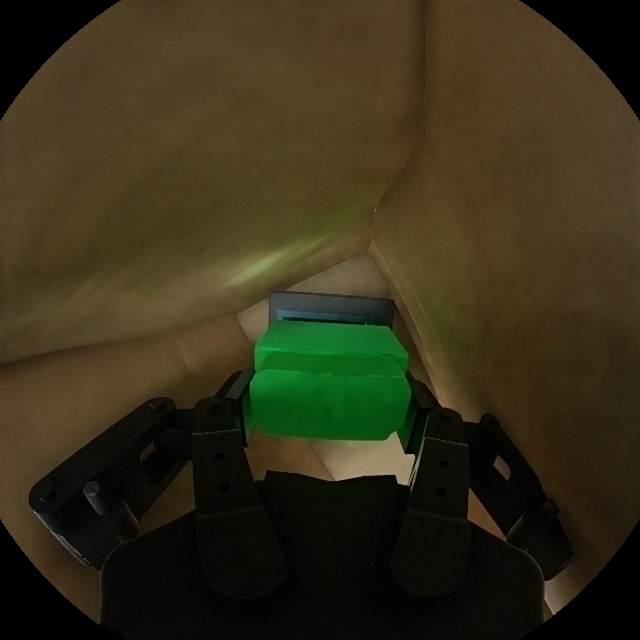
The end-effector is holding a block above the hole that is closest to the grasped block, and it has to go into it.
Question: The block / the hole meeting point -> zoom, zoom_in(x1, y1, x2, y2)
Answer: zoom_in(220, 250, 420, 450)
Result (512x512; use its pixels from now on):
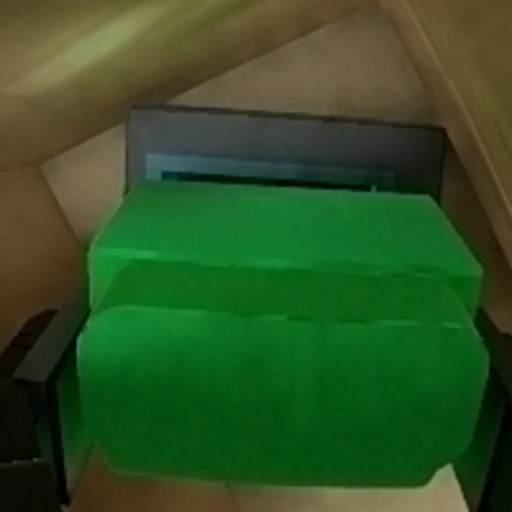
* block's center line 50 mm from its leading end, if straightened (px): (248, 420)
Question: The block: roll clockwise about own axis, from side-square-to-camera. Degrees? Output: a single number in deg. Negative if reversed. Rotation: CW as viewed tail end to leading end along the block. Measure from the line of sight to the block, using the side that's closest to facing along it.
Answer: 3
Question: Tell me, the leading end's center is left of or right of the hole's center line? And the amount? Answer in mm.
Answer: right, 6.4 mm
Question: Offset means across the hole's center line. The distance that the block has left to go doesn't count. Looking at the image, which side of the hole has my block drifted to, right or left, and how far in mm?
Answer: Right, 6.4 mm
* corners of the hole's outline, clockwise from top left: (161, 170), (376, 186), (356, 380), (155, 360)
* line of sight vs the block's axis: 28°
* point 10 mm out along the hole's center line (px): (257, 288)
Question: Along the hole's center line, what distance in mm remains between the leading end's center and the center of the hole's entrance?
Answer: Hard to tell at this size: about 31 to 52 mm. A closer look would help.
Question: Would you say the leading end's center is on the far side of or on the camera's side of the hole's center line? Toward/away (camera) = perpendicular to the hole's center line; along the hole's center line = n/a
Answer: camera's side
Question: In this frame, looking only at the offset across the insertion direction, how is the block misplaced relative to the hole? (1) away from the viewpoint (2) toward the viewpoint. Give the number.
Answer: 2
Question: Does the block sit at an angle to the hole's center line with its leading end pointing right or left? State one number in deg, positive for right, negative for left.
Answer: -7
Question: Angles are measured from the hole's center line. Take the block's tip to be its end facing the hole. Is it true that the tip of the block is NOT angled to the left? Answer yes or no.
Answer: no
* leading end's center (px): (276, 314)
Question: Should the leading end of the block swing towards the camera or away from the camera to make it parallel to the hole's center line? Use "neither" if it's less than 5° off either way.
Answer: away
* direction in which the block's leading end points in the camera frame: [0.03, -0.28, 0.96]
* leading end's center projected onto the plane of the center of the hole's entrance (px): (290, 261)
